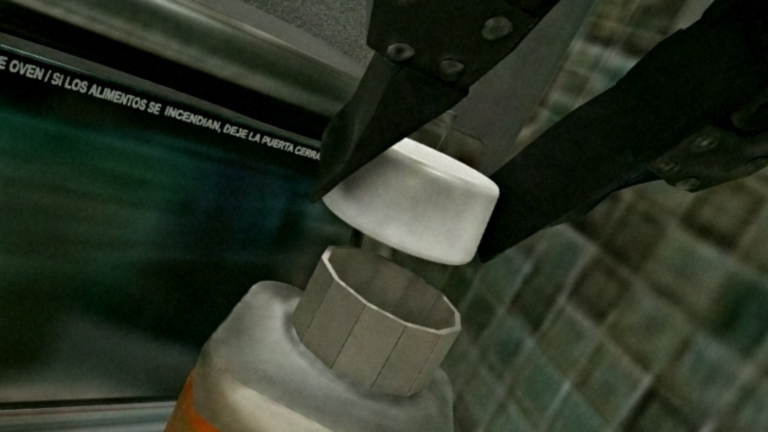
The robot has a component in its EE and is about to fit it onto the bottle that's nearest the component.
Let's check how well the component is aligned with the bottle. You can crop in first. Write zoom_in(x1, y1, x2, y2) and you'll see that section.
zoom_in(250, 102, 580, 432)
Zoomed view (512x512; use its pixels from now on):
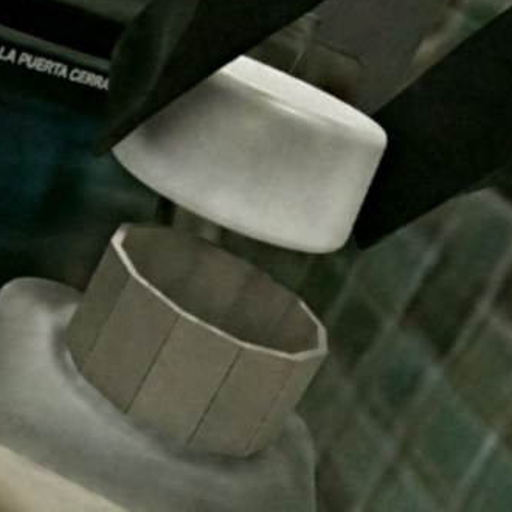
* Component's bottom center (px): [225, 195]
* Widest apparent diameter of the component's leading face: 255 px
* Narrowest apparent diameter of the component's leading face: 59 px
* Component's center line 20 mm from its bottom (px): [275, 84]
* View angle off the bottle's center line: 71°
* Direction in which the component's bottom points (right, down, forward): [-0.39, 0.89, 0.22]
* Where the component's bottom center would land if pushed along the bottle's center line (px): [202, 239]
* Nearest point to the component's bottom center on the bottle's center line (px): [249, 238]

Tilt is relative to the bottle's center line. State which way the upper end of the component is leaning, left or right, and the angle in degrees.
Left, 4 degrees

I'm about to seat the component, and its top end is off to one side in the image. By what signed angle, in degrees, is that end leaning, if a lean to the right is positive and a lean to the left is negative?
-4°

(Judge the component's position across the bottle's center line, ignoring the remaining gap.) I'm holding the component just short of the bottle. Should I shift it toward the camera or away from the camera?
I should shift it toward the camera.

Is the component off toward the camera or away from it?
away

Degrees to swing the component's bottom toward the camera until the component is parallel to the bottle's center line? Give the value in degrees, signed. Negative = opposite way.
-1

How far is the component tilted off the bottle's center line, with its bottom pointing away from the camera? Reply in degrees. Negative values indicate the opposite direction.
-1
